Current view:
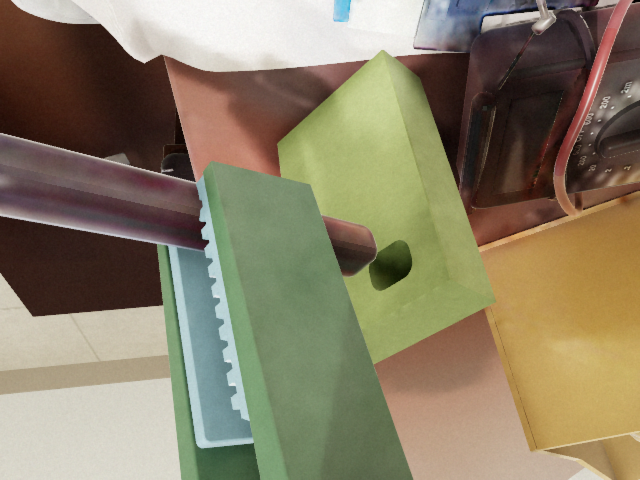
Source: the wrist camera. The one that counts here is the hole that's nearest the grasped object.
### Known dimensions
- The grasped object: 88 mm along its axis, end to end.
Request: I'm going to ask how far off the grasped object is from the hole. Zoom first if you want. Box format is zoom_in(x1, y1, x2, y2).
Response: zoom_in(280, 210, 440, 370)
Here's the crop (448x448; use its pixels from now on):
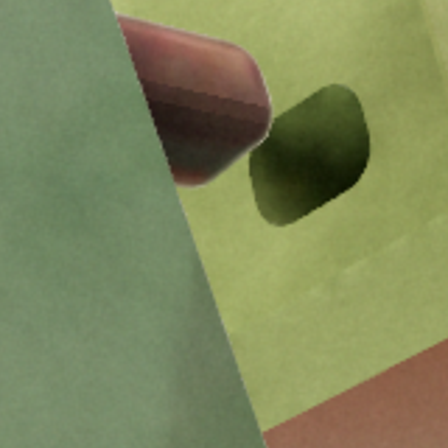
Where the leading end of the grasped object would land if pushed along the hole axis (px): [321, 161]
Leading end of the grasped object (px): [236, 122]
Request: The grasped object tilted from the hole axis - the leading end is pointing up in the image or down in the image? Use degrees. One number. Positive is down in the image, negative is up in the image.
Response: -10
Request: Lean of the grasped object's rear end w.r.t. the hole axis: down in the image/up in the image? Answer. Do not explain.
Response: Down
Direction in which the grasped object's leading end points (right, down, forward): [0.79, 0.17, 0.59]
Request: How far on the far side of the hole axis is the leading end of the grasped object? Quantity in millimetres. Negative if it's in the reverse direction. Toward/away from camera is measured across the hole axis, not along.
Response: -2.1
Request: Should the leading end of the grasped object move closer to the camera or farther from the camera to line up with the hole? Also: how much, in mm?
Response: 2.1 mm farther
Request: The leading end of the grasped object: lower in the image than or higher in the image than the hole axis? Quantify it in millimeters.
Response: 0.0 mm
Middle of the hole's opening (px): [307, 154]
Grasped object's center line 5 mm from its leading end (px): [193, 112]
